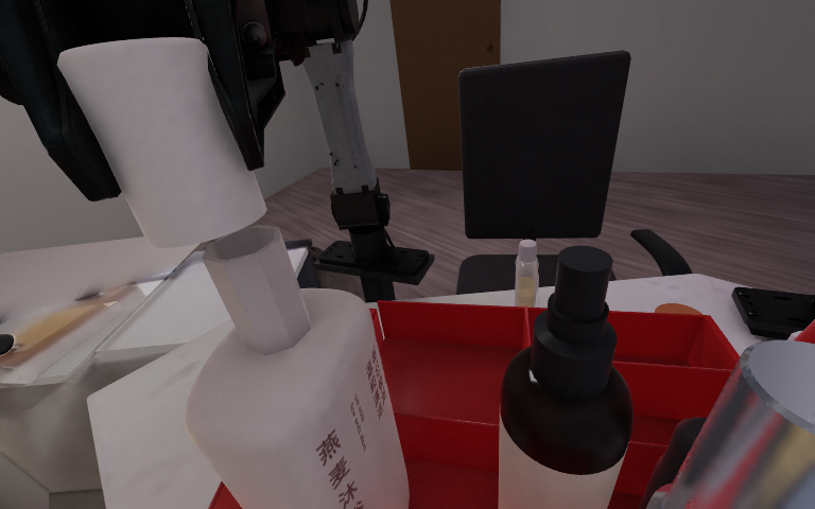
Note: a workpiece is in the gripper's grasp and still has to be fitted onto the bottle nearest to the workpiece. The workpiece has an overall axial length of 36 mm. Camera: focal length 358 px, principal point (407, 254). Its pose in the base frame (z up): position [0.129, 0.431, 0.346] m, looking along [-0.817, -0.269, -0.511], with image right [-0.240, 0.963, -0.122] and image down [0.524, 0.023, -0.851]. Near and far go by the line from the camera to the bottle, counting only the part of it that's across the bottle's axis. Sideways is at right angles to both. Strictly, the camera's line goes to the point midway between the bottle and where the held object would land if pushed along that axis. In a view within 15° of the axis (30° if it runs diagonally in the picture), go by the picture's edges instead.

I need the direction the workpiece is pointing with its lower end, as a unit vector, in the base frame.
[0.05, 0.03, -1.00]
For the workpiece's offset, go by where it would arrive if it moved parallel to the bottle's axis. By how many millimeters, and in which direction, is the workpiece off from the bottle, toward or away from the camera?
5.6 mm toward the camera
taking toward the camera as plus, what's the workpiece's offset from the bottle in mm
+5.6 mm
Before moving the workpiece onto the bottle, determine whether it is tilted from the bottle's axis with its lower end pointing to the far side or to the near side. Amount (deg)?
Near side, 4°
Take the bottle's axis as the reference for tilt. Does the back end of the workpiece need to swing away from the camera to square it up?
No
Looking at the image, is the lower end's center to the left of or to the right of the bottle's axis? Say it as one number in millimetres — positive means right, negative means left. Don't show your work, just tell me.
-4.9
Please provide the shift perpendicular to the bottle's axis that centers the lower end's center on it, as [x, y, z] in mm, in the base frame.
[-7.4, -0.6, 0.0]
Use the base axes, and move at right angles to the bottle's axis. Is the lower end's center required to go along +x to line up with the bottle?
No
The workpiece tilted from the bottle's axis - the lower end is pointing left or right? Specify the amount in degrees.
Left, 1°
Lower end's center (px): (210, 222)
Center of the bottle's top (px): (242, 242)
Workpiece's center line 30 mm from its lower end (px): (151, 83)
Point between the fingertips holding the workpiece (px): (172, 147)
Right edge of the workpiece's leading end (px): (265, 206)
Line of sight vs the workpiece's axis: 75°
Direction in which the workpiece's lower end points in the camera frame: [0.14, 0.88, 0.46]
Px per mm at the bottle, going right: 4.1
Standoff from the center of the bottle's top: 9.7 mm
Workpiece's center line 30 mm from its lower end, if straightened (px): (148, 83)
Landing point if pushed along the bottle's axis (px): (226, 257)
